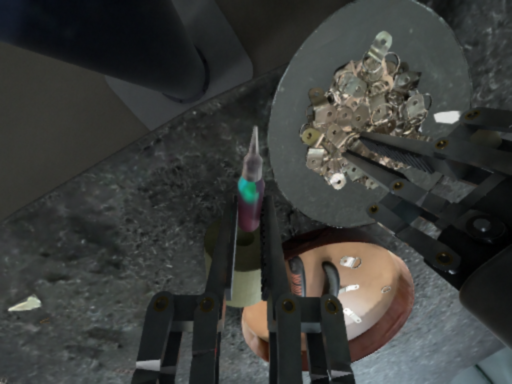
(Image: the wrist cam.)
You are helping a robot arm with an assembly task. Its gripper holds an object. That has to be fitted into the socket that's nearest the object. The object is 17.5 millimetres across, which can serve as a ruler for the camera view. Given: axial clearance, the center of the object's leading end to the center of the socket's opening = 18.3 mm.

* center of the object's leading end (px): (248, 223)
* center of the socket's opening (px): (243, 237)
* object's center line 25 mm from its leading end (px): (249, 203)
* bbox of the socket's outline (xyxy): [231, 229, 254, 246]
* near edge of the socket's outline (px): (242, 246)
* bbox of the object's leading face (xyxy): [237, 215, 258, 232]
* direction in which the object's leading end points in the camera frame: [-0.07, 0.70, 0.71]
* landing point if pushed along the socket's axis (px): (246, 239)
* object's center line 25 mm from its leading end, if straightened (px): (250, 198)

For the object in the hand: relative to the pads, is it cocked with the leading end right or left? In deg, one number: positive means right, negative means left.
0

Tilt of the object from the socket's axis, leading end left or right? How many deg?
0 deg

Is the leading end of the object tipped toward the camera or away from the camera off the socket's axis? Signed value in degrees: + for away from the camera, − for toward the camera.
+13

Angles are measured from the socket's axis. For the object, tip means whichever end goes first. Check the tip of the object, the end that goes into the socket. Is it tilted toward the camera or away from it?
Away from it
